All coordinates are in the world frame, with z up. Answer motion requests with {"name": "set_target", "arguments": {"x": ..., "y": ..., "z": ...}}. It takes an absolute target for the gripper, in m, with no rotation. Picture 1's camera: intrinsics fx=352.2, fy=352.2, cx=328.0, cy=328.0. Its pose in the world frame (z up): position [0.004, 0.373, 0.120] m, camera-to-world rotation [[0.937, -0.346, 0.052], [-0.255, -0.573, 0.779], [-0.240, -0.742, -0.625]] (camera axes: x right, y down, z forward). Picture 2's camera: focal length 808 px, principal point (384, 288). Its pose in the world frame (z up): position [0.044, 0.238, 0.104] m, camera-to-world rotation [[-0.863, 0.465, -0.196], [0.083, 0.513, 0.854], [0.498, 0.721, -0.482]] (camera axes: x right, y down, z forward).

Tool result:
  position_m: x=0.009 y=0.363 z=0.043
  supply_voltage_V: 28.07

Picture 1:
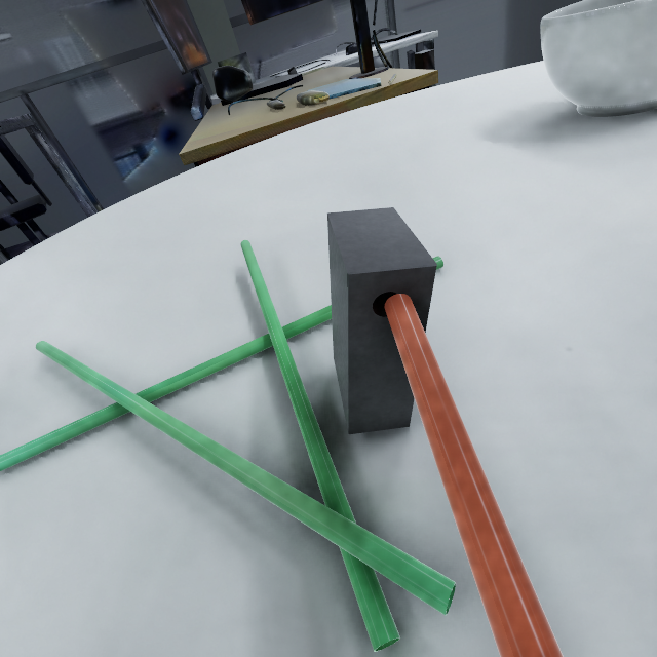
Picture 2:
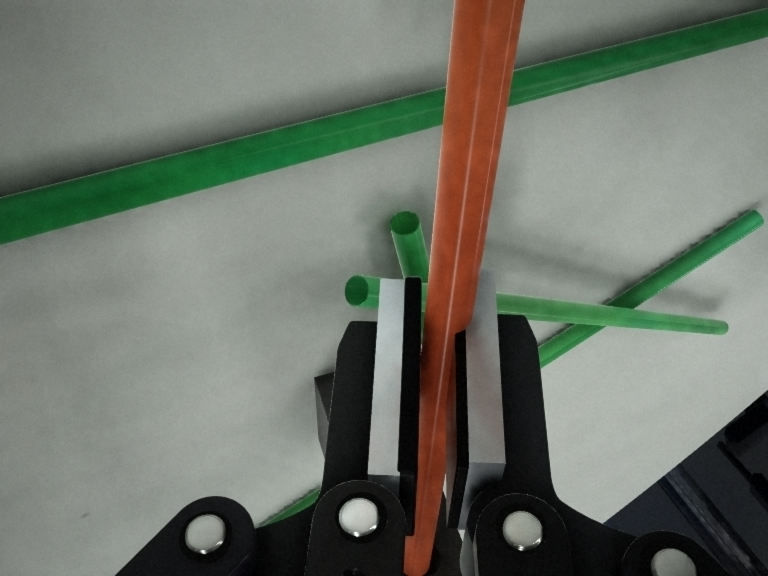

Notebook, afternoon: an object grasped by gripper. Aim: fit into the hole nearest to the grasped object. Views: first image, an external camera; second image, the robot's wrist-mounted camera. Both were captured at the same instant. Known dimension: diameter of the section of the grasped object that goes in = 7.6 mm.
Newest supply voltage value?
28.07 V
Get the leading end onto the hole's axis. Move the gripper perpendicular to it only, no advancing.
{"name": "set_target", "arguments": {"x": 0.006, "y": 0.363, "z": 0.043}}
